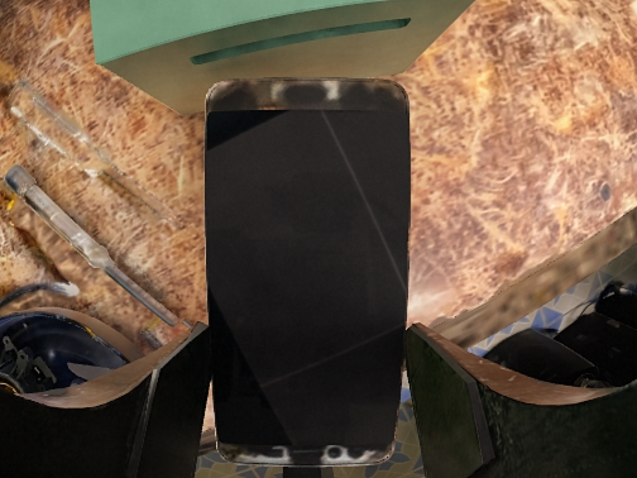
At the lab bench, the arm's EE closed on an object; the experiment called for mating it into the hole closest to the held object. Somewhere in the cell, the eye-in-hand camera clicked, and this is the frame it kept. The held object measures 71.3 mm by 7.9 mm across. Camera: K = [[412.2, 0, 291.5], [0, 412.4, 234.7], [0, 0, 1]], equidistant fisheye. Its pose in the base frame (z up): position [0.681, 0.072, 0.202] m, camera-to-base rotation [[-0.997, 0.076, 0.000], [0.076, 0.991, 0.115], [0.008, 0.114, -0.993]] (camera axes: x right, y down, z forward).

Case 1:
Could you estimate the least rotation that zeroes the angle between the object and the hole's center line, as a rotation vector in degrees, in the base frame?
[-2, 0, 12]
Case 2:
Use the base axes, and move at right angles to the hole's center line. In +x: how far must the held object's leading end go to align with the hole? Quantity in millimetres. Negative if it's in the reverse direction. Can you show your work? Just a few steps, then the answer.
Move right ≈ 1.3 mm, along [-0.99, -0.13, 0.10]
Move away from the camera ≈ -15.0 mm, along [-0.10, -0.01, -0.99]
x: 1.3 × -0.99 + -15.0 × -0.1 = 0.2 mm
=> +0.2
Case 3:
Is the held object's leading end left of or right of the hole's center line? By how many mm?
Left, 1.3 mm
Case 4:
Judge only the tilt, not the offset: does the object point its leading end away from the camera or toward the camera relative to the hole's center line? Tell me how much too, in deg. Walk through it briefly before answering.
If it were straight, the object would be seen about 76° from end-on
It's seen about 73° from end-on
Its back end leans 76 - 73 = 3° toward the camera, so its leading end points away from the camera
=> Away, 3 degrees
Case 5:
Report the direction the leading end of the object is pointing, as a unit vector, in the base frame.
[-0.07, -1.00, -0.03]
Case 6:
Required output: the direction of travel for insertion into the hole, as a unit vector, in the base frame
[0.13, -0.99, 0.00]
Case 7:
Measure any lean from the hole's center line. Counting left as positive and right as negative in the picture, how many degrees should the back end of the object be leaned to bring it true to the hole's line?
-11°
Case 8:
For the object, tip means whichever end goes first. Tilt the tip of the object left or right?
Left
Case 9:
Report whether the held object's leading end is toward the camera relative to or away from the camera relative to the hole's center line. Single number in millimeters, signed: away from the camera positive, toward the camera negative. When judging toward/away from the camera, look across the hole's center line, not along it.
+15.0
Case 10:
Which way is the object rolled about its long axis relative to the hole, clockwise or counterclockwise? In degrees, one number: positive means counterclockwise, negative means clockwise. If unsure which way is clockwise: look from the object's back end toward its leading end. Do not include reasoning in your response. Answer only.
+1
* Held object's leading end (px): (307, 79)
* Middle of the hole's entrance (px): (301, 37)
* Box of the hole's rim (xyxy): [189, 19, 411, 63]
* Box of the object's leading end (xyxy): [215, 76, 397, 83]
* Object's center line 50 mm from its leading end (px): (307, 221)
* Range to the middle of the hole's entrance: 13.7 cm
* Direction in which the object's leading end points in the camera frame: [0.00, -1.00, -0.09]
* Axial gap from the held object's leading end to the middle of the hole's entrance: 10.5 mm
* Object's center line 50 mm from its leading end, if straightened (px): (336, 218)
